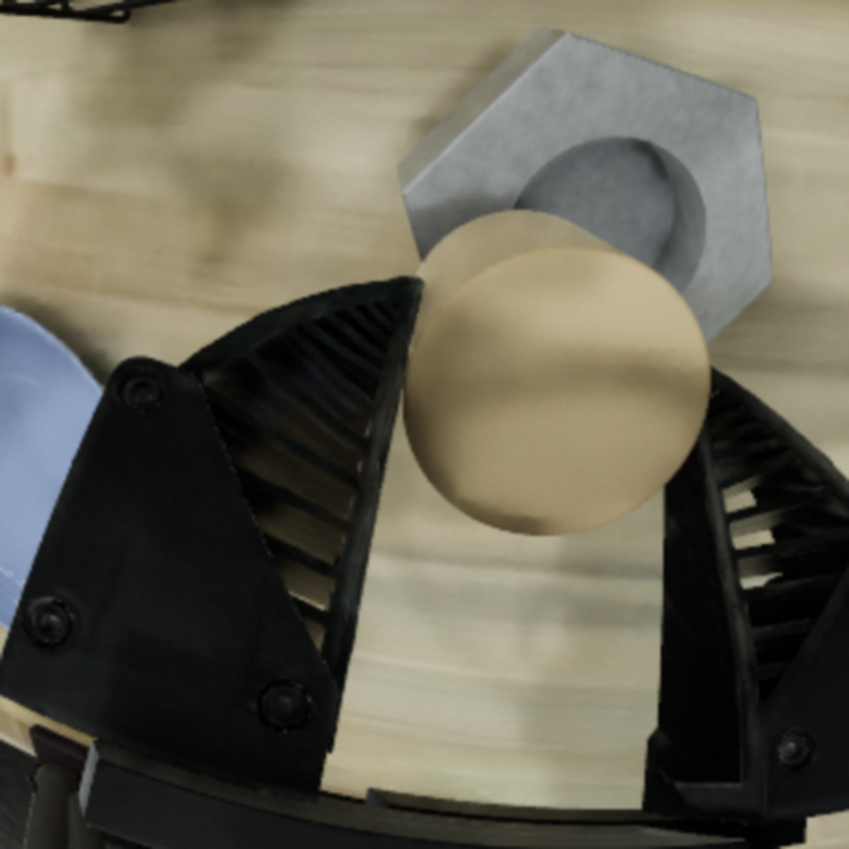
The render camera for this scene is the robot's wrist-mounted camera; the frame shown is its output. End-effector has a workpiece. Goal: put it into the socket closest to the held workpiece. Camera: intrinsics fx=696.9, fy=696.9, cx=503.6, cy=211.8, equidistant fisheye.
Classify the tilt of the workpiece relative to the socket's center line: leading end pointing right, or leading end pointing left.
Right
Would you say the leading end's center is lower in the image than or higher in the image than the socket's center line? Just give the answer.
Lower
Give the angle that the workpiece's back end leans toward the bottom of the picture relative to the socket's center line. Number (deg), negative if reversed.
-11
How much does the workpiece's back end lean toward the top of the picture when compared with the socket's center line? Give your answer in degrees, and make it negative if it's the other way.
11
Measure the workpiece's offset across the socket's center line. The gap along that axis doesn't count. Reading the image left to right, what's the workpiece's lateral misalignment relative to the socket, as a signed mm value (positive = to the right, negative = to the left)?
-30.8 mm
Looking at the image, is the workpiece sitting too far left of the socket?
Yes
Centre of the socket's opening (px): [609, 242]
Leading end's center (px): [517, 321]
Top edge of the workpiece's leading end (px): [514, 209]
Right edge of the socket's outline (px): [706, 235]
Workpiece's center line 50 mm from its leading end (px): [556, 390]
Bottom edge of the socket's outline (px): [604, 338]
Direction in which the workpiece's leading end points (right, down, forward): [-0.13, -0.11, 0.98]
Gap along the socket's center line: 18.5 mm
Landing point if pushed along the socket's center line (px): [503, 292]
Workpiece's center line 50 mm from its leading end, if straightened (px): [569, 433]
